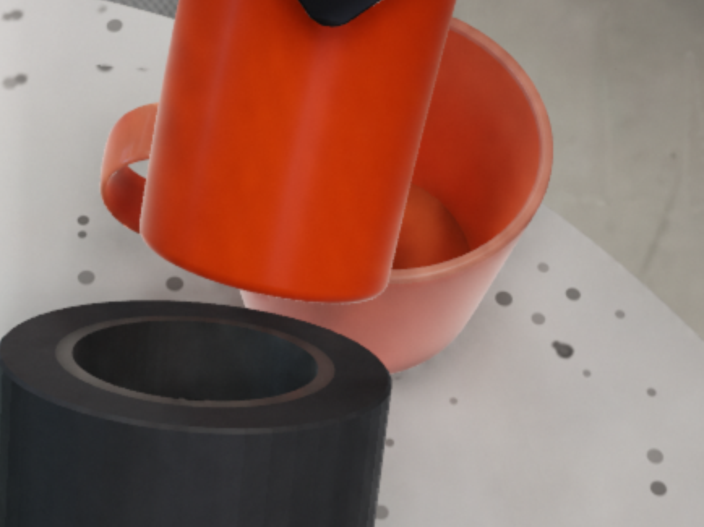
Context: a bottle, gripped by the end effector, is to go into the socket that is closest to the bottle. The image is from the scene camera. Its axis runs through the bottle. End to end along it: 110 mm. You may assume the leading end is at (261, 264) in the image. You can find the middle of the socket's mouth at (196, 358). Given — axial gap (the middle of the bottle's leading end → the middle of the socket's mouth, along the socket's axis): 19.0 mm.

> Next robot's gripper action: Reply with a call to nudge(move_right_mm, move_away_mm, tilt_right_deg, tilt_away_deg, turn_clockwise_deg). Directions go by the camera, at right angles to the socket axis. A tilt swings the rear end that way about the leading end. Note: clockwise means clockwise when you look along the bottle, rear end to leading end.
nudge(-7.9, 15.0, -8, -1, 0)

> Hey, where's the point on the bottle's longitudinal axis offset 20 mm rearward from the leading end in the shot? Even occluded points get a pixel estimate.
(296, 118)

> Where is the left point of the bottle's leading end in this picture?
(135, 235)

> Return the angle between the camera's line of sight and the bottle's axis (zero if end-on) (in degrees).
76

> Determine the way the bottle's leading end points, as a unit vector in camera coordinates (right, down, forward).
[-0.23, 0.91, 0.33]

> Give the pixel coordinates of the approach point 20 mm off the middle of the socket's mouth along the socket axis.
(206, 223)

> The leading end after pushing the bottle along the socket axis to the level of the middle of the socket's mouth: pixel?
(249, 397)
